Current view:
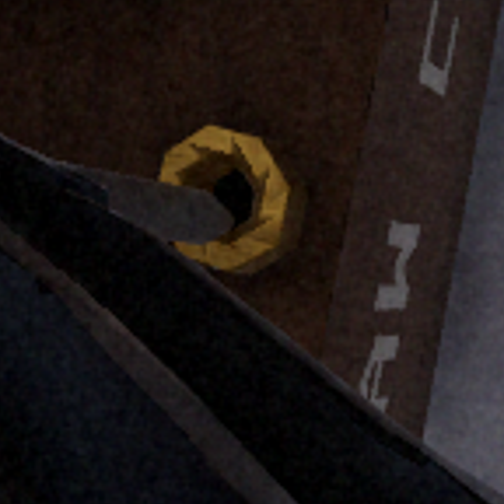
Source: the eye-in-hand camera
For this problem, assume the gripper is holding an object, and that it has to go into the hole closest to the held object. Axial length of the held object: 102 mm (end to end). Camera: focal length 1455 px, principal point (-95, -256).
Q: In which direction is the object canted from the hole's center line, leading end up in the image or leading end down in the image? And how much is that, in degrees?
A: 1 degree down

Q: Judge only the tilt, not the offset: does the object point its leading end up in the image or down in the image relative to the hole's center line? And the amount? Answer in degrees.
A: 1 degree down

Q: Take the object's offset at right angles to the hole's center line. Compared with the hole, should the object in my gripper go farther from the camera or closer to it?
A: It should go farther from the camera.

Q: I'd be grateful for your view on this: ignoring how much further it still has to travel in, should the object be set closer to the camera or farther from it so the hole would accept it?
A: farther

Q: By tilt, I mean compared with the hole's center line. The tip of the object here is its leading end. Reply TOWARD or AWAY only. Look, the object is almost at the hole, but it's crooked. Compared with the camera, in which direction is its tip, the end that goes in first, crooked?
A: TOWARD
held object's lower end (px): (226, 221)
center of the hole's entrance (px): (219, 196)
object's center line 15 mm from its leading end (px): (164, 211)
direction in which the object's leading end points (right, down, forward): [0.61, 0.31, 0.73]
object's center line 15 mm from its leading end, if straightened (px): (184, 215)
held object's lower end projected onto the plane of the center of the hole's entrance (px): (232, 222)
